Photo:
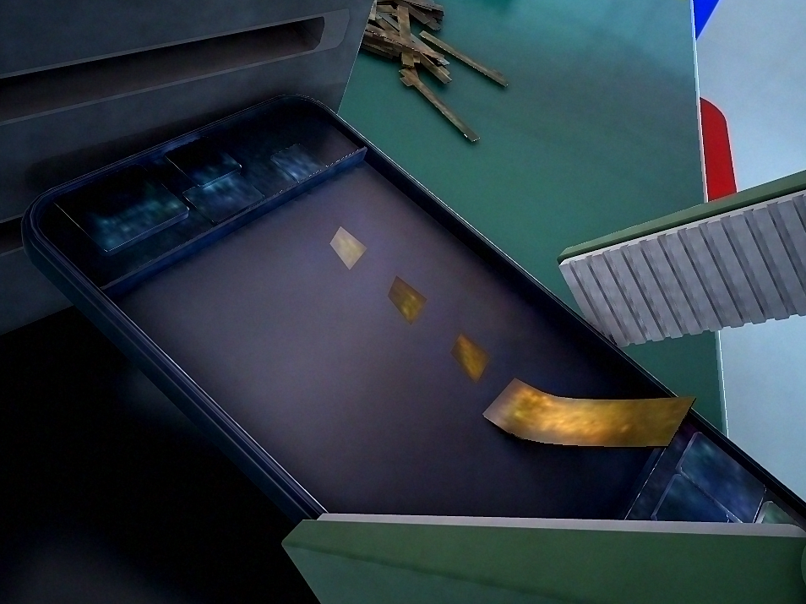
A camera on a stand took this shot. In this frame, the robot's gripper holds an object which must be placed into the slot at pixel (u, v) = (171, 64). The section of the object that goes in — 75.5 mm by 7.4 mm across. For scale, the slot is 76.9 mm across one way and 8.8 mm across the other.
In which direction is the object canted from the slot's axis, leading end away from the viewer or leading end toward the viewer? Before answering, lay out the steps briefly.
If it were straight, the object would be seen about 54° from end-on
It's seen about 58° from end-on
Its rear end leans 58 - 54 = 4° away from the viewer, so its leading end points toward the viewer
So: toward
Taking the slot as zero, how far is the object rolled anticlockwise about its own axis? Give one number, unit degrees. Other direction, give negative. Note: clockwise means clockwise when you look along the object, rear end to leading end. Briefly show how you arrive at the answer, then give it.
Across its leading end, its midline runs from (21, 209) to (286, 99)
Matched to the slot, that would run from (21, 209) to (286, 99)
So it's rolled about 0°
So: 0
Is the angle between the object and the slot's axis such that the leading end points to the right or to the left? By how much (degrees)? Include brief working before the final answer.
Leading end at (173, 146)
50 mm back along its center line: (346, 300)
If it were straight, that would be at (324, 314)
The difference has a component of 25.7 px to the right
At about 5.23 px/mm, that's 25.7 / 5.23 = 4.9 mm
Its rear end leans asin(4.9 / 50) = 6° that way, so its leading end points to the left
So: 6° left
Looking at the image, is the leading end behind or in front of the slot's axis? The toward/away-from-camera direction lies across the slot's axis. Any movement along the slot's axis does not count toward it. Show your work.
Leading end at (173, 146), slot at (171, 64)
Gap along the axis ≈ 3.7 mm
Pushed straight in, it lands at (163, 135)
Its miss has a component of 48.7 px away from the viewer
Scale that way ≈ 3.39 px/mm
Offset = 48.7 / 3.39 = 14.4 mm
So: behind
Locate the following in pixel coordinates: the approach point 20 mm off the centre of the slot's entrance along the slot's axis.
(233, 130)
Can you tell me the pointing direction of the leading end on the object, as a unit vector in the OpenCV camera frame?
[-0.75, -0.64, 0.19]
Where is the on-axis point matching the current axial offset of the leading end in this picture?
(183, 76)
